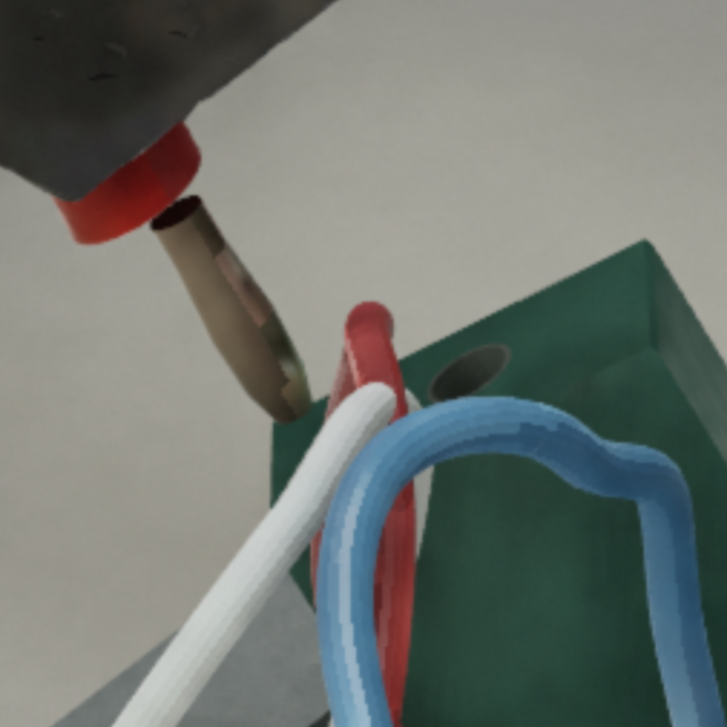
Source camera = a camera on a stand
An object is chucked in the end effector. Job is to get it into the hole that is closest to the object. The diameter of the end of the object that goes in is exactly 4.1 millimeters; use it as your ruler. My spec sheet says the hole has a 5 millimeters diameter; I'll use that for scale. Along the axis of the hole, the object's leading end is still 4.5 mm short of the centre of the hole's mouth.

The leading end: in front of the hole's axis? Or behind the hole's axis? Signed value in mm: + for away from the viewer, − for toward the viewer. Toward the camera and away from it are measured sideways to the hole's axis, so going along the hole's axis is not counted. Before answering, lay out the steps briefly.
Leading end at (294, 413), hole at (468, 373)
Gap along the axis ≈ 4.5 mm
Pushed straight in, it lands at (332, 472)
Its miss has a component of 10.6 px toward the viewer
Scale that way ≈ 7.07 px/mm
Offset = 10.6 / 7.07 = 1.5 mm
So: -1.5
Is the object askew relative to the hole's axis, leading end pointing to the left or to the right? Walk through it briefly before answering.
Leading end at (294, 413)
10 mm back along its center line: (216, 274)
If it were straight, that would be at (209, 279)
The difference has a component of 8.6 px to the right
At about 17.32 px/mm, that's 8.6 / 17.32 = 0.5 mm
Its rear end leans asin(0.5 / 10) = 3° that way, so its leading end points to the left
So: Left
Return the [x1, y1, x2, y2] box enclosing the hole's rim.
[431, 346, 505, 401]
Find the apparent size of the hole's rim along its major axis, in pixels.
86 px
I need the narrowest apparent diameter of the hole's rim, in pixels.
35 px
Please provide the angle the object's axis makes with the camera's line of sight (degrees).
67°
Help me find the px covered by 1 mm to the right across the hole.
17.0
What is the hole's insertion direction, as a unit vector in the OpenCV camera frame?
[0.47, 0.77, 0.43]
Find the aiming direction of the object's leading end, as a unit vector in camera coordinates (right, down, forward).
[0.43, 0.80, 0.41]
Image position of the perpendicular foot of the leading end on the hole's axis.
(431, 314)
